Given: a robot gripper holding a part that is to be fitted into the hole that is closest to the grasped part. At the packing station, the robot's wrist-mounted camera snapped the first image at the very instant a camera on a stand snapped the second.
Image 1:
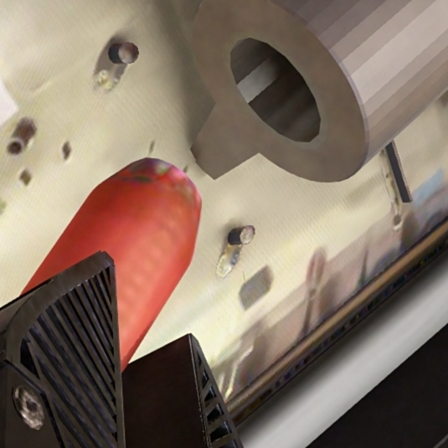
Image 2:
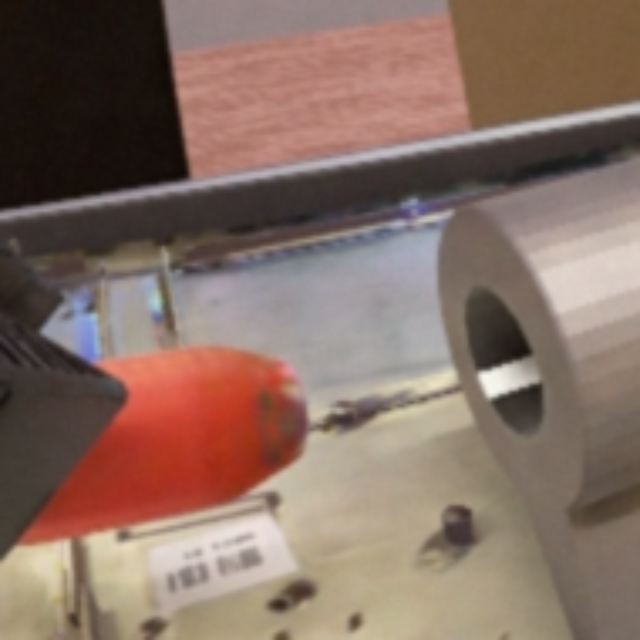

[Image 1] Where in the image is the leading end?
[172, 178]
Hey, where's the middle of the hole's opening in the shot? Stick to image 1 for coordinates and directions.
[274, 92]
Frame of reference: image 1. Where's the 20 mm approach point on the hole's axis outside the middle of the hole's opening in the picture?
[205, 151]
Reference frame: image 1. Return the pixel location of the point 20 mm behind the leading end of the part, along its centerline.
[118, 259]
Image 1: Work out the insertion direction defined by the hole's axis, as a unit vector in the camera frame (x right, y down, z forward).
[0.73, -0.65, 0.21]
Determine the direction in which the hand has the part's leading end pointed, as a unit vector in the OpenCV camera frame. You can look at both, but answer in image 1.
[0.53, -0.80, 0.27]
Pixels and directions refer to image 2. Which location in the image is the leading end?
[292, 401]
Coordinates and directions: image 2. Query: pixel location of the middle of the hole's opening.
[502, 363]
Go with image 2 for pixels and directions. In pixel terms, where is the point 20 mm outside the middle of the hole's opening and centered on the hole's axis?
[372, 404]
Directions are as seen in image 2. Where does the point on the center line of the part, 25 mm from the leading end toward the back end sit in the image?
[116, 441]
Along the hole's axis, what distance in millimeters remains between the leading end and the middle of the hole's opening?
30.6 mm
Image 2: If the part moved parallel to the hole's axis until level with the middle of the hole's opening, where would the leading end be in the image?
[495, 339]
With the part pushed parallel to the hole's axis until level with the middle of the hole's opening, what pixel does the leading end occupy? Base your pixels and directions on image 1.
[280, 85]
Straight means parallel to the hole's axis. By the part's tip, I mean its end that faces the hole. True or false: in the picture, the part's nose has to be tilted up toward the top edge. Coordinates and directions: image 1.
False
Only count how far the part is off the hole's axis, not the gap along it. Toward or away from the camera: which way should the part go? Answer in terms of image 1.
Away from the camera
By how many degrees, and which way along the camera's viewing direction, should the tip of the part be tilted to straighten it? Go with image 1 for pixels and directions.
4.9° toward the camera
